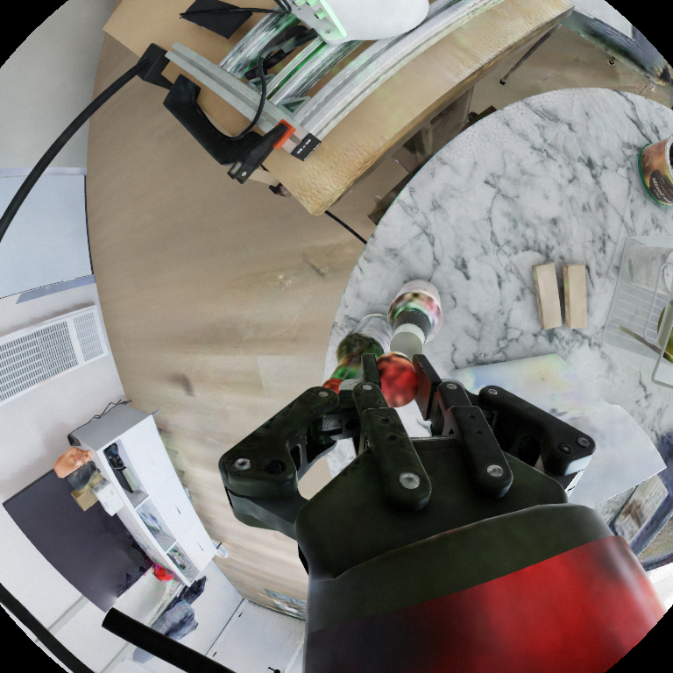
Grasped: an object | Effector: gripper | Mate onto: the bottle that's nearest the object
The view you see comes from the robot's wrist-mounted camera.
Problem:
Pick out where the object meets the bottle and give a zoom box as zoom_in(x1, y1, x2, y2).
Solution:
zoom_in(350, 320, 450, 420)
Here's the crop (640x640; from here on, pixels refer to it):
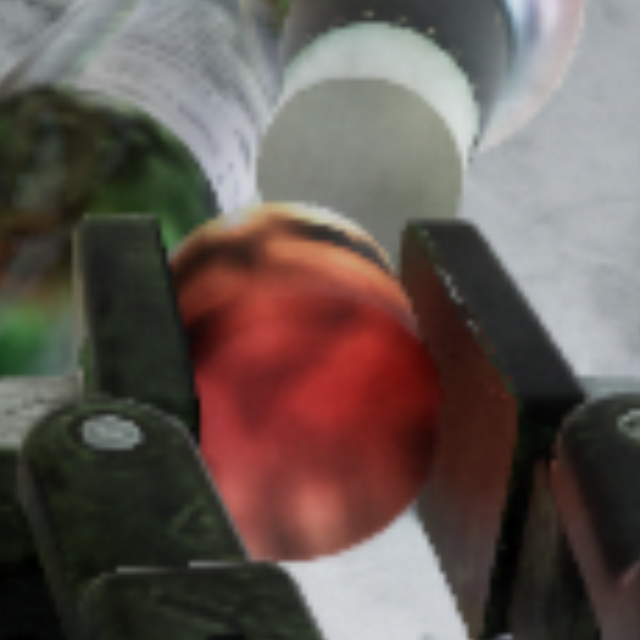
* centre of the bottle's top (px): (359, 178)
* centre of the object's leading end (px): (270, 330)
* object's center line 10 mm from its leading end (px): (287, 379)
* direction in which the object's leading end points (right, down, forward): [0.02, -0.31, 0.95]
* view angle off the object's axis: 27°
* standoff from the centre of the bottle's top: 2.19 cm
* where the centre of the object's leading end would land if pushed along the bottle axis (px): (301, 242)
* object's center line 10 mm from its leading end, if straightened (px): (253, 377)
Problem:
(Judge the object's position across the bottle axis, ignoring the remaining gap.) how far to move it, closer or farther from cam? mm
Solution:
closer, 8.5 mm
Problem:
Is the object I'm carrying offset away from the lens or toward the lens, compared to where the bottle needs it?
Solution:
It's offset away from the lens.
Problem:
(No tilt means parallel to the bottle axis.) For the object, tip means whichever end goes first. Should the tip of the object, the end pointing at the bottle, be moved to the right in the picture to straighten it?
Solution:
Yes
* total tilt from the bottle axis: 17°
